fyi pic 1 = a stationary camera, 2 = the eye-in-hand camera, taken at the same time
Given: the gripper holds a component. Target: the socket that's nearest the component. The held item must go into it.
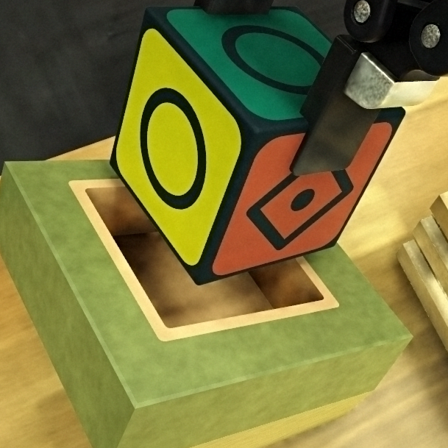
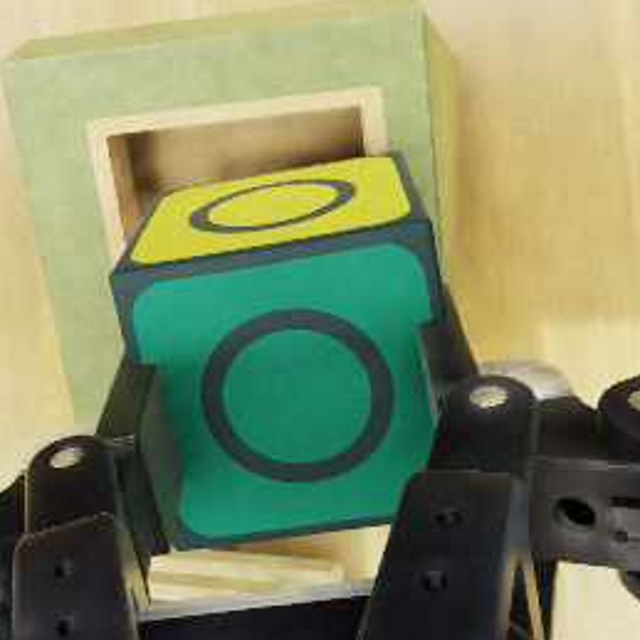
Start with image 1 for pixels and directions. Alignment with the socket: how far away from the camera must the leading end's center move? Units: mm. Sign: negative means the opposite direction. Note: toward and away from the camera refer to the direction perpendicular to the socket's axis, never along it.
-13.8
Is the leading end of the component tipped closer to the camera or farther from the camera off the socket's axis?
Farther
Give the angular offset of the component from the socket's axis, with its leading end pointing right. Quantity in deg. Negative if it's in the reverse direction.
3.1
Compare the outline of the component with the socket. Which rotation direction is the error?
Counterclockwise
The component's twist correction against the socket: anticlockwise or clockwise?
The twist correction is clockwise.
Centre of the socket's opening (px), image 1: x=206, y=244
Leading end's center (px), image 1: x=223, y=206
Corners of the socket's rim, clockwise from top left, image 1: x=83, y=188, x=236, y=181, x=325, y=299, x=167, y=329
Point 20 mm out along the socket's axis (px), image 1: x=229, y=194
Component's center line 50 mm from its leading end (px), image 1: x=274, y=71
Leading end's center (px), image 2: x=300, y=285
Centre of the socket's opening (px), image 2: x=250, y=240
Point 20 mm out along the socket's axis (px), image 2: x=247, y=277
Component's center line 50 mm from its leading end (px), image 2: x=294, y=384
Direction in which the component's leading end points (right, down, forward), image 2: [0.09, -0.23, 0.97]
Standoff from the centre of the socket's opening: 5.8 mm
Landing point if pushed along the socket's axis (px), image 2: x=299, y=274
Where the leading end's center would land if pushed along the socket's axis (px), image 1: x=217, y=220
